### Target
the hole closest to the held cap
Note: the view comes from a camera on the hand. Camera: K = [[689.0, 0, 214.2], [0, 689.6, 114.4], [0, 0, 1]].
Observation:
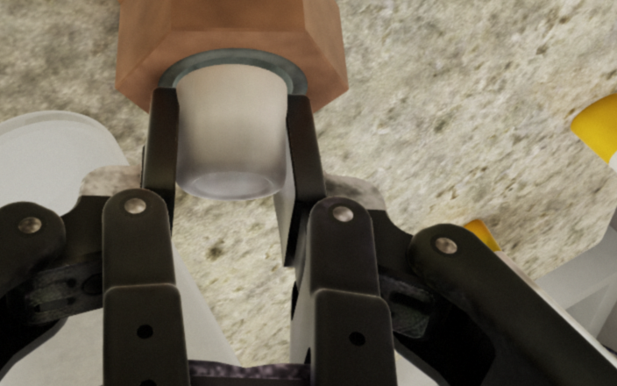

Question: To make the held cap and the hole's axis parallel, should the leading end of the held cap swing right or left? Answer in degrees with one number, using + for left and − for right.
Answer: 1
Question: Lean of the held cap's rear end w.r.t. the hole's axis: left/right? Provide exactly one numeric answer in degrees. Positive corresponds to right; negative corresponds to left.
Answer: -1
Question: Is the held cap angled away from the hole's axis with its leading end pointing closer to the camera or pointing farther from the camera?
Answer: Closer
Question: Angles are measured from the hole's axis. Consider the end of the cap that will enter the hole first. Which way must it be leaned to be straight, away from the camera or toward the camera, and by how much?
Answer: Away from the camera, 5°
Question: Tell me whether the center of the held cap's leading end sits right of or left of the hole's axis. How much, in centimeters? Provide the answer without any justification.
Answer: Left, 0.03 cm
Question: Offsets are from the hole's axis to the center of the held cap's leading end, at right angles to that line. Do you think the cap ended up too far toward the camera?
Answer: Yes
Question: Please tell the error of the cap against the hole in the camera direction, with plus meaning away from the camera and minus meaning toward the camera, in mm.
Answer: -4.9 mm
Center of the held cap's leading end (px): (231, 89)
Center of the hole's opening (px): (232, 90)
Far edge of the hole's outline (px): (233, 119)
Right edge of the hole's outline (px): (293, 89)
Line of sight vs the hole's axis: 59 degrees
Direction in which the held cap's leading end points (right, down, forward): [0.00, -0.91, 0.41]
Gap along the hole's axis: 0.28 cm
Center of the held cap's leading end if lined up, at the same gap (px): (232, 100)
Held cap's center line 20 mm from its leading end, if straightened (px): (233, 166)
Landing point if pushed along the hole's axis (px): (231, 80)
